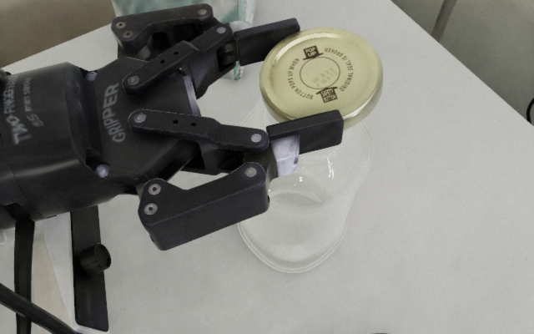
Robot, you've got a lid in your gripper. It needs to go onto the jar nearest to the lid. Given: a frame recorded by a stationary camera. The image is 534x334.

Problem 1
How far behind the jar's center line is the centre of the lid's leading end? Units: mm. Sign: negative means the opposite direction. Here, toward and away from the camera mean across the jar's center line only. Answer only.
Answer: +6.7
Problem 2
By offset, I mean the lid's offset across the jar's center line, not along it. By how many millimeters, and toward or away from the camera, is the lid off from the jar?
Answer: 6.7 mm away from the camera.
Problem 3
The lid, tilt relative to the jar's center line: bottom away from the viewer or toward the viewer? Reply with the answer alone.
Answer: away
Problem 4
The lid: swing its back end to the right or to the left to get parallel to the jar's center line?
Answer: right
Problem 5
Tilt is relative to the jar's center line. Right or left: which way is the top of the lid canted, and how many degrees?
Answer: Left, 10 degrees
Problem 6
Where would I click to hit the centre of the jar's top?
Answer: (310, 104)
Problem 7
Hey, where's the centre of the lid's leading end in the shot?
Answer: (320, 83)
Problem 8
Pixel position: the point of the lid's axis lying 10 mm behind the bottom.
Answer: (319, 72)
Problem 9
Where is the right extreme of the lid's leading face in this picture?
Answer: (382, 86)
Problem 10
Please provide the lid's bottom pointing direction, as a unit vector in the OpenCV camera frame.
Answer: [0.16, 0.47, 0.87]
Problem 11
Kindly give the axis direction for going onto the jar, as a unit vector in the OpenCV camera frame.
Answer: [-0.02, 0.51, 0.86]
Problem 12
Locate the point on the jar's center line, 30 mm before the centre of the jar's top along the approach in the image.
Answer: (316, 68)
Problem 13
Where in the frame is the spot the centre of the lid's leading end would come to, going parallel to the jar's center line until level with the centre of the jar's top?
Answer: (318, 96)
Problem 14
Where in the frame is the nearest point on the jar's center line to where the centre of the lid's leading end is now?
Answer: (312, 91)
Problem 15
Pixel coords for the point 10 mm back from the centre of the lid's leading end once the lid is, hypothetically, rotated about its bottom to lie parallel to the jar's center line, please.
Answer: (323, 71)
